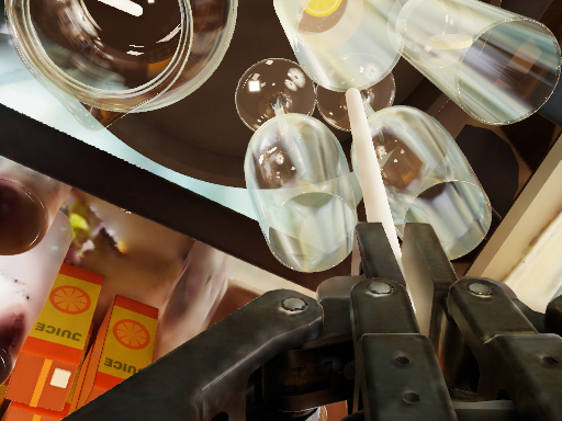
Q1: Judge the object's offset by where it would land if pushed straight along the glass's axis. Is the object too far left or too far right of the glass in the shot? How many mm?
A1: Right, 2.4 mm
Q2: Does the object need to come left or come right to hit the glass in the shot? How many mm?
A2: Left, 2.4 mm
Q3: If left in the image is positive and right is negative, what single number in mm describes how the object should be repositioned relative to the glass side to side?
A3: +2.4 mm
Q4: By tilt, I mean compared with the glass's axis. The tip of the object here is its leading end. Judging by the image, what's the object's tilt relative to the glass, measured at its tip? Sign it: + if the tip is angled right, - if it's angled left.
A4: 8°
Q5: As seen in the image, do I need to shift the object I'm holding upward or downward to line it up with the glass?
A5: upward
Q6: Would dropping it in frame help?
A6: No
